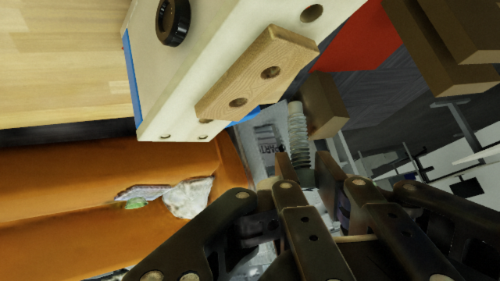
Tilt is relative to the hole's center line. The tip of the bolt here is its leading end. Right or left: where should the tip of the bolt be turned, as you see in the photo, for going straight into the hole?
left

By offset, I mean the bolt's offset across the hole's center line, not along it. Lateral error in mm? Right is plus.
7.4 mm

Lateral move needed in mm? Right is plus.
-7.4 mm

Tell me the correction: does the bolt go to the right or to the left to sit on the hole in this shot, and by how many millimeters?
To the left, 7.4 millimeters
